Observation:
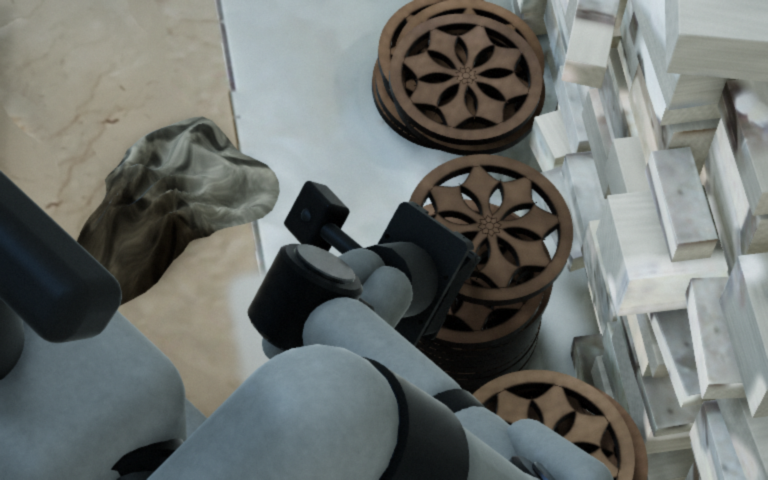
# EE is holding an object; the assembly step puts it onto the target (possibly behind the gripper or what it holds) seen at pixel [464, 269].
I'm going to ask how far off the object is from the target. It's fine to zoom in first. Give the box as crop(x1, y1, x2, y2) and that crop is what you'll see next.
crop(240, 70, 640, 470)
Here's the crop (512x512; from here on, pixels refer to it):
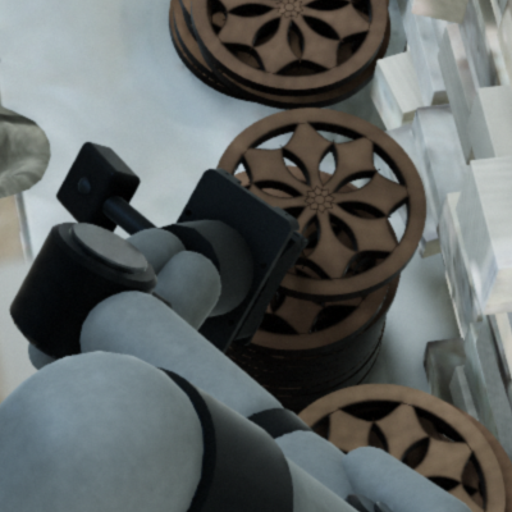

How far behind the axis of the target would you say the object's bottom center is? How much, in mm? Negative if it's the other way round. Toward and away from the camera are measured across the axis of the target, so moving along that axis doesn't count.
+18

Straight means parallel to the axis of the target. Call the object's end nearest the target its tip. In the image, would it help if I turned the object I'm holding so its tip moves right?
Yes

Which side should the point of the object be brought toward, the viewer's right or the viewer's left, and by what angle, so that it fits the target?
The viewer's right, 2°

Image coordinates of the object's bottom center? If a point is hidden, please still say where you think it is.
(317,207)

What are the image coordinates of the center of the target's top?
(286,255)

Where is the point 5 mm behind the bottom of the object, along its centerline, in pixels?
(318,203)

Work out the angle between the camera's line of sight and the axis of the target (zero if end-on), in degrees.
30

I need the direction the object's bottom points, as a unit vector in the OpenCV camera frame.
[-0.09, 0.50, 0.86]

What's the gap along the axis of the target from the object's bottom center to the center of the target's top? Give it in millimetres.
36 mm

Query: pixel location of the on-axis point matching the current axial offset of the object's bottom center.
(292,227)

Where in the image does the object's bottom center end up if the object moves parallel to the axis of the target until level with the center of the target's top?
(311,235)
